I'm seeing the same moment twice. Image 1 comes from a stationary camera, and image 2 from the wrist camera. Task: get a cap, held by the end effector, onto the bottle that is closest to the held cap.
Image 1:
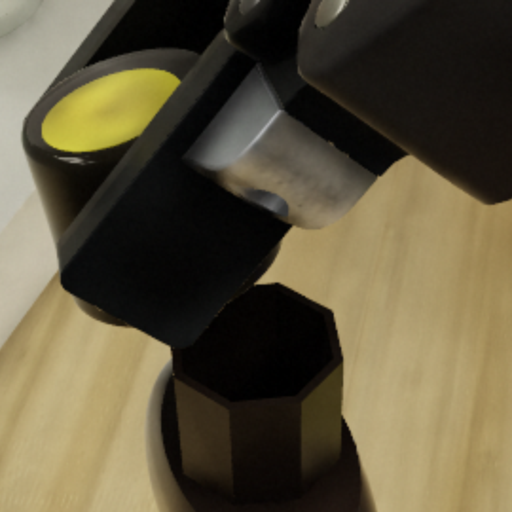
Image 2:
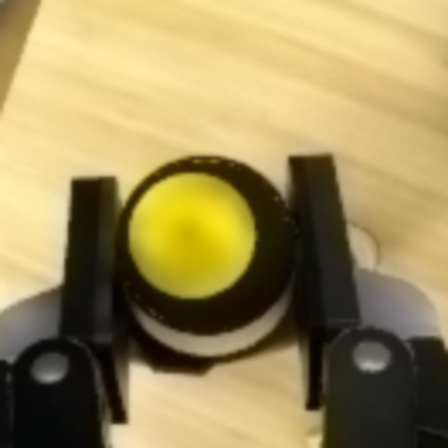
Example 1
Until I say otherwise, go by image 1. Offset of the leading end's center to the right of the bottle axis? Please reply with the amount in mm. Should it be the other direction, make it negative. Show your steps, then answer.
Leading end at (175, 256), bottle at (255, 343)
Gap along the axis ≈ 12.2 mm
Pushed straight on, it lands at (181, 316)
Its miss has a component of 72.1 px to the left
Scale that way ≈ 6.75 px/mm
Offset = 72.1 / 6.75 = 10.7 mm
Answer: -10.7
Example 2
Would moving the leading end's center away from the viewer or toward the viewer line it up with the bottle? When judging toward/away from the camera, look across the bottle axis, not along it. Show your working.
Image 1: leading end at (175, 256), bottle at (255, 343)
Image 2: leading end at (208, 266), bottle at (180, 312)
Let g be the gap along the axis, d the offset away from image 1's camera, and s the offset to the right in image 1
s ≈ -10.7 mm
In image 1 it looks 12.9 mm out along the axis: 0.69 g + 0.72 d + 0.03 s = 12.9
In image 2 it looks -8.5 mm out along the axis: 0.23 g - 0.79 d + 0.57 s = -8.5
Solving: g = 12.3 mm, d = 6.6 mm
Answer: Toward
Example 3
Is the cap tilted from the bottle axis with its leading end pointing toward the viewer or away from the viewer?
Toward
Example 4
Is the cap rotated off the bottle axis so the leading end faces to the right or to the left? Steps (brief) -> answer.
Leading end at (175, 256)
20 mm back along its center line: (133, 139)
If it were straight, that would be at (165, 145)
The difference has a component of 32.9 px to the left
At about 7.48 px/mm, that's 32.9 / 7.48 = 4.4 mm
Its tail end leans asin(4.4 / 20) = 13° that way, so its leading end points to the right
Answer: Right
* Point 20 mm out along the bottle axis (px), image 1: (251, 241)
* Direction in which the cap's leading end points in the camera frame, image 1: [0.29, 0.75, 0.60]
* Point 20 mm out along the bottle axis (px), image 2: (157, 325)
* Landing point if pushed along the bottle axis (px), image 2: (219, 262)
